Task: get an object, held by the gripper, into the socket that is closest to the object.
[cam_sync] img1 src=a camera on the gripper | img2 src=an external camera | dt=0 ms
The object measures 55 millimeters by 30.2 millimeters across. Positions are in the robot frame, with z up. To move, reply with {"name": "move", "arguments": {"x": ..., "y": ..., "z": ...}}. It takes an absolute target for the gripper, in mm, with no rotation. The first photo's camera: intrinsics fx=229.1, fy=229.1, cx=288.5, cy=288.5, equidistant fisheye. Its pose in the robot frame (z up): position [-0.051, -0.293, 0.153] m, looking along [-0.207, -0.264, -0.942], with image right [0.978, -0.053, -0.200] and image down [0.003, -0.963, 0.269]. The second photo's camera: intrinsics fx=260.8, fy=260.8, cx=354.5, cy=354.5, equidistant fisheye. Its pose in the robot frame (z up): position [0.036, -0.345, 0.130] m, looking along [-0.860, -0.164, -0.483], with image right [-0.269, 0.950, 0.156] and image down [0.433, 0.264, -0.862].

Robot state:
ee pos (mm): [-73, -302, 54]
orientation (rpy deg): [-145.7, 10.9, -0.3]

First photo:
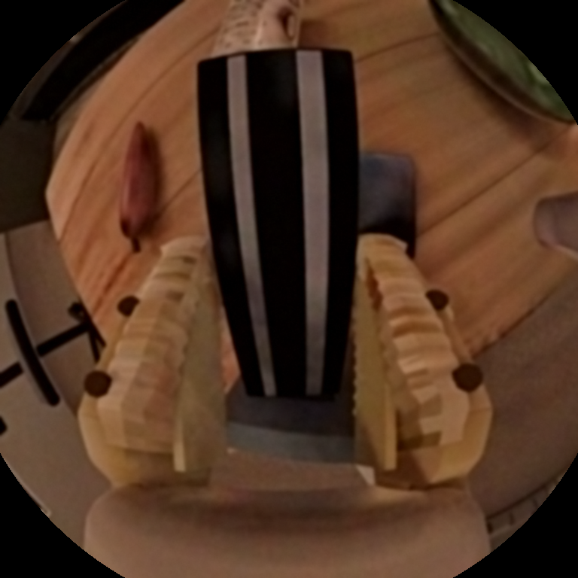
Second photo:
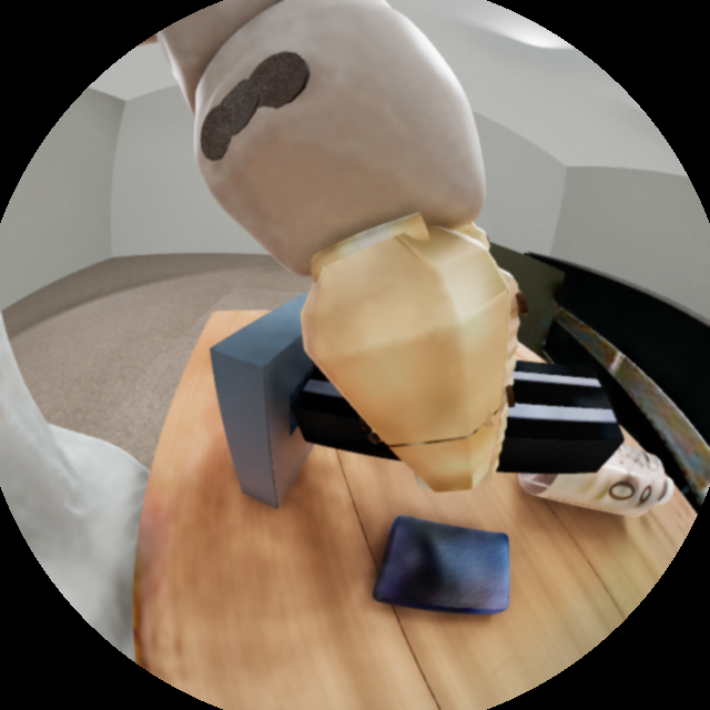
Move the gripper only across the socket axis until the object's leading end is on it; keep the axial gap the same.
{"name": "move", "arguments": {"x": -73, "y": -302, "z": 54}}
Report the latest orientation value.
[-145.7, 10.9, -0.3]
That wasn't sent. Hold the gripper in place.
{"name": "move", "arguments": {"x": -73, "y": -302, "z": 54}}
